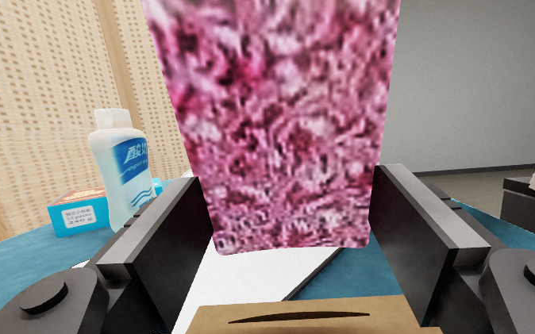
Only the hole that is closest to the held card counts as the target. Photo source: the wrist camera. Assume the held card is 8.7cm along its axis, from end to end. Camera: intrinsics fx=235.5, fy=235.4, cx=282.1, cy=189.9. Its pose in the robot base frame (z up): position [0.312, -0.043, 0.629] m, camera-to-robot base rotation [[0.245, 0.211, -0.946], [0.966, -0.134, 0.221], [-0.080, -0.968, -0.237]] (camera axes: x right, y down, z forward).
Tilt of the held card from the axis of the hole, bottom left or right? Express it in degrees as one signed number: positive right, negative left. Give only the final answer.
0.0
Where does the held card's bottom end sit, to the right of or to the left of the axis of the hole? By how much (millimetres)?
Left, 0.5 mm
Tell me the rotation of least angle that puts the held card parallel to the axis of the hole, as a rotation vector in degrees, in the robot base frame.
[-4, -16, 0]
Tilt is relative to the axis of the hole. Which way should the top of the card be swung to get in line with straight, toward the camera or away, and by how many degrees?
Away from the camera, 16.4°
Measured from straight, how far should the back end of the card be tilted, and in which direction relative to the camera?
16.4°, away from the camera
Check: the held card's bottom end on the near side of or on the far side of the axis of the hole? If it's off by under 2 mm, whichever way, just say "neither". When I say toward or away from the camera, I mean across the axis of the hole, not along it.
neither
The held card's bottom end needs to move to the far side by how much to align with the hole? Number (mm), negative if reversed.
+0.2
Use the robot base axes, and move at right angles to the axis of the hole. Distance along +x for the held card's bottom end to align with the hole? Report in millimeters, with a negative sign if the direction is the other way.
-0.1
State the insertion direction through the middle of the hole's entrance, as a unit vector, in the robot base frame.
[0.00, 0.00, -1.00]
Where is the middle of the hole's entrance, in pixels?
[298, 315]
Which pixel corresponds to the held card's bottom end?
[291, 250]
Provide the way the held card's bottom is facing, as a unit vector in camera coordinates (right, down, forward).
[0.08, 0.86, 0.50]
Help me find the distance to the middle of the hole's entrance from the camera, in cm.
10.8 cm
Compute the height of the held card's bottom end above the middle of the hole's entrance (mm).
29.5 mm
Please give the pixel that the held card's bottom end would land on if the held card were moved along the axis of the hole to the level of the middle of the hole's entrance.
[297, 316]
